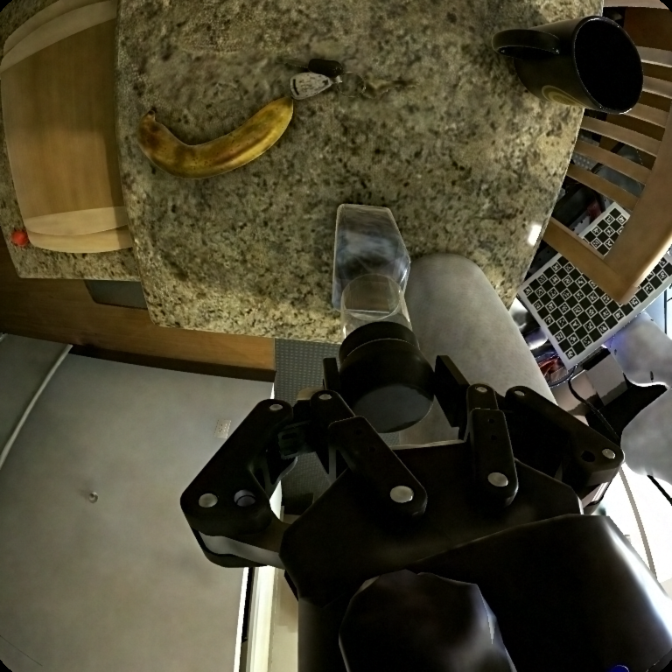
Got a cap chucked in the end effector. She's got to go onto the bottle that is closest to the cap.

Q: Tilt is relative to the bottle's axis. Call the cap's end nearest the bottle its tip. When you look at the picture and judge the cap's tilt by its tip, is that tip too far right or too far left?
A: The tip is too far left.
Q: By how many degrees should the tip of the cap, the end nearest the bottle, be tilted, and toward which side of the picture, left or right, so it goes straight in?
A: 4° to the right
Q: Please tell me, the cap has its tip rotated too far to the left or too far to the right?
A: Too far to the left.
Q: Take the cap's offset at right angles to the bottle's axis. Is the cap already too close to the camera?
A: No
